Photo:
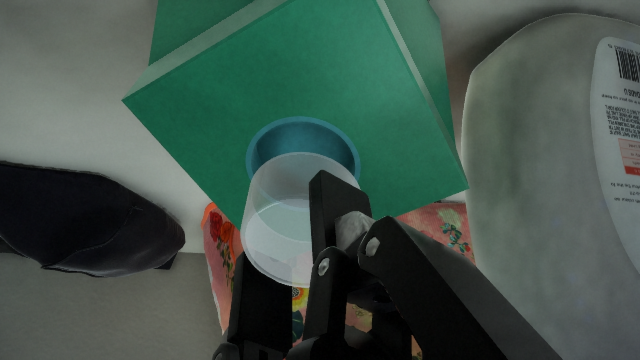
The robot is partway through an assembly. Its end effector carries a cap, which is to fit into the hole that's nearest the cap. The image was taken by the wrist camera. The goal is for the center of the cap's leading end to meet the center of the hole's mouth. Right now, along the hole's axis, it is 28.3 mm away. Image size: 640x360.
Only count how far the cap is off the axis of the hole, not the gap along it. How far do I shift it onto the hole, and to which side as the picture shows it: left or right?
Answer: 2.6 mm to the left
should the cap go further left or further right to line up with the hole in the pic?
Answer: further left
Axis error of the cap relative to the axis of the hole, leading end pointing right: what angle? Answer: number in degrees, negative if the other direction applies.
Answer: 1
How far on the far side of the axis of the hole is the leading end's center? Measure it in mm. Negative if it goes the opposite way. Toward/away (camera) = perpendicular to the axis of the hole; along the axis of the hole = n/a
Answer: -4.6
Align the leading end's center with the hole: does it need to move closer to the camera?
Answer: no
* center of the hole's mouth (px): (303, 167)
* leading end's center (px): (305, 200)
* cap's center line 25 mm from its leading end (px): (299, 243)
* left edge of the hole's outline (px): (250, 161)
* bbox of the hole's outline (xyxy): [251, 121, 355, 207]
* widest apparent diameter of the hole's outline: 105 px
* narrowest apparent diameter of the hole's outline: 85 px
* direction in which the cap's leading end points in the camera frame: [0.06, -0.58, 0.81]
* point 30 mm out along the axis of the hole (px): (297, 211)
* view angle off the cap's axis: 38°
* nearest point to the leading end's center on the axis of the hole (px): (298, 208)
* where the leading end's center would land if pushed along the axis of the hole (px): (309, 159)
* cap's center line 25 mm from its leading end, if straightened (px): (301, 245)
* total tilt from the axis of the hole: 2°
